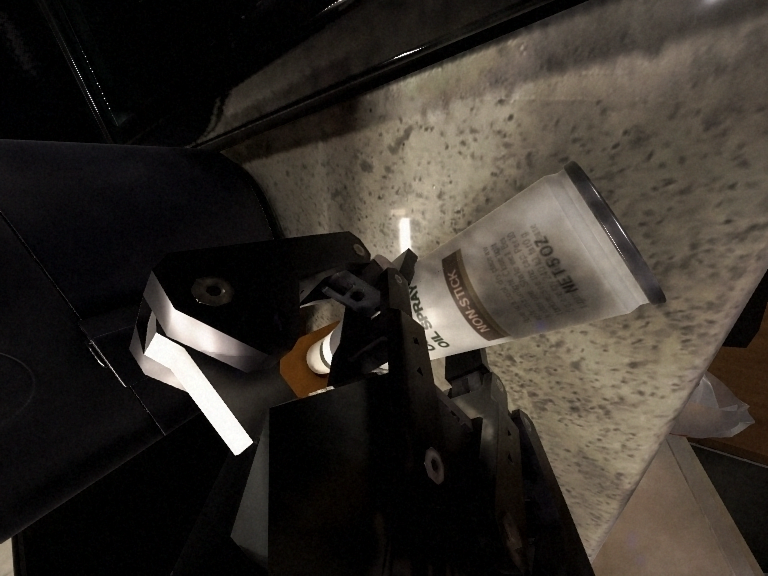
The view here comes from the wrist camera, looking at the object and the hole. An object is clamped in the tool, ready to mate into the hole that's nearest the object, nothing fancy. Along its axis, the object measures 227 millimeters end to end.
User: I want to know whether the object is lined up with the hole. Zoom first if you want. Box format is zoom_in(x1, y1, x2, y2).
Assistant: zoom_in(250, 300, 350, 400)
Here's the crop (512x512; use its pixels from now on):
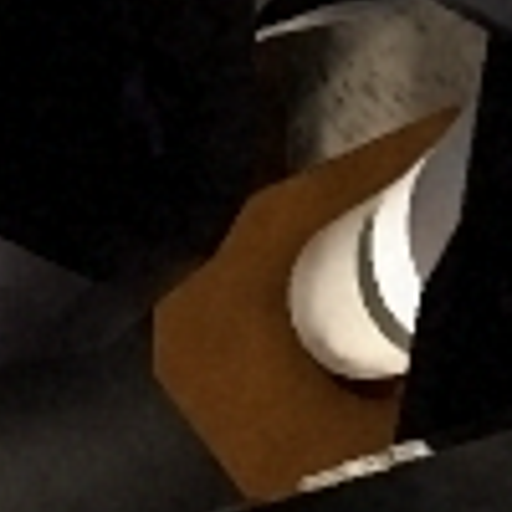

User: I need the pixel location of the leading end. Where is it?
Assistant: (360, 297)

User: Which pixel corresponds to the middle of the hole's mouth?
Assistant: (382, 302)

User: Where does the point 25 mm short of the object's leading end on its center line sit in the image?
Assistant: (417, 272)

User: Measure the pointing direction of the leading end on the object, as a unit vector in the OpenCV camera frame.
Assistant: [-0.61, 0.40, 0.68]

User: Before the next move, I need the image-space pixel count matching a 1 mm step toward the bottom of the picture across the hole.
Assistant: 5.1

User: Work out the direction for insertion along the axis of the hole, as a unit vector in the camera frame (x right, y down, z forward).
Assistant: [-0.64, 0.42, 0.64]

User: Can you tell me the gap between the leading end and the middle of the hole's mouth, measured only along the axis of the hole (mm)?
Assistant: 2.2 mm

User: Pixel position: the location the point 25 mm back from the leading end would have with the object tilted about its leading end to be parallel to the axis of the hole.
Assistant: (422, 266)

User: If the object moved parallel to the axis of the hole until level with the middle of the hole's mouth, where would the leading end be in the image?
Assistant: (354, 300)

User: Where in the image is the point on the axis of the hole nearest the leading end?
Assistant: (387, 300)

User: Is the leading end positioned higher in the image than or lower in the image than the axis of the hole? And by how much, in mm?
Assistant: Higher, 2.8 mm

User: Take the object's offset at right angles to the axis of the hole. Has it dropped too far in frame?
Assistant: No

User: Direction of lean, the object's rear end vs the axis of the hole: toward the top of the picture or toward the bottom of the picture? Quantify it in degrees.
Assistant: Down, 1°

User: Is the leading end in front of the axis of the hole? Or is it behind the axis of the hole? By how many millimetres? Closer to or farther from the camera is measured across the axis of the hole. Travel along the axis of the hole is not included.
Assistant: In front, 5.3 mm

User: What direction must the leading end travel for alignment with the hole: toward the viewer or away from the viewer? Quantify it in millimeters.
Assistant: Away, 5.3 mm
